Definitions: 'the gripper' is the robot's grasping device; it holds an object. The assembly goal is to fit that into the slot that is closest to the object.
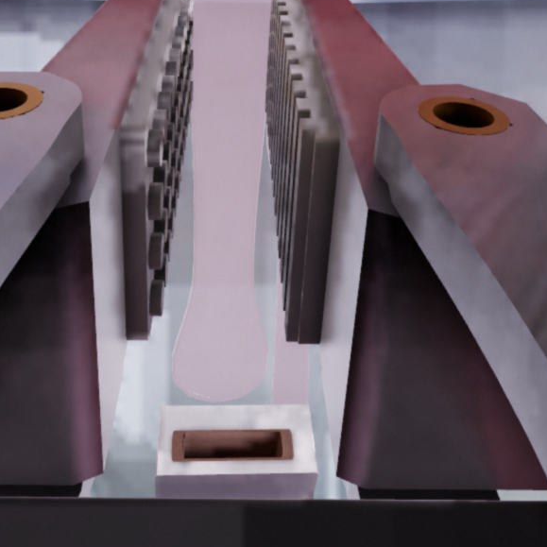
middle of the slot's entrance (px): (232, 444)
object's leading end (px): (218, 399)
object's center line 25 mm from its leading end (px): (220, 342)
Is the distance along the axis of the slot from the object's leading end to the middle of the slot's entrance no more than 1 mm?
no
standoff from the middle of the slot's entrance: 33 mm
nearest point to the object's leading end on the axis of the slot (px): (239, 373)
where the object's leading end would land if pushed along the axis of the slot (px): (213, 470)
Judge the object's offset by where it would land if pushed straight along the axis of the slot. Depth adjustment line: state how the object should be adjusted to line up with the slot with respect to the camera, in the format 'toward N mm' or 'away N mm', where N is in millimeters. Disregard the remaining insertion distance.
away 8 mm
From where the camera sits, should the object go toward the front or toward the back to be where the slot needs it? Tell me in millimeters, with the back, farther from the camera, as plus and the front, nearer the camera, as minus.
+8 mm
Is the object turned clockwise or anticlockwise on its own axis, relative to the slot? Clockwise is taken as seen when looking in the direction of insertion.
anticlockwise
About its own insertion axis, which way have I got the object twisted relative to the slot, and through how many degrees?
Counterclockwise, through 2.0 degrees.
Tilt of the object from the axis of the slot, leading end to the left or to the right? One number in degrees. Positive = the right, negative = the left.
1.0
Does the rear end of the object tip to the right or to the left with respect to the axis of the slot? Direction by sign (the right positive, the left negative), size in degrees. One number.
-1.0
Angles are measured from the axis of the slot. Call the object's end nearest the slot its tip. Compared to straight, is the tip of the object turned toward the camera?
No
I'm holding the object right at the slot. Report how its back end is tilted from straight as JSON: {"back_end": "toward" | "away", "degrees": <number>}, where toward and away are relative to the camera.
{"back_end": "toward", "degrees": 5.4}
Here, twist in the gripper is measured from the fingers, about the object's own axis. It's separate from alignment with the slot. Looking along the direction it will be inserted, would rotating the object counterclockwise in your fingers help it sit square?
No
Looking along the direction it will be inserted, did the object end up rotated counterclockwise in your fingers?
Yes
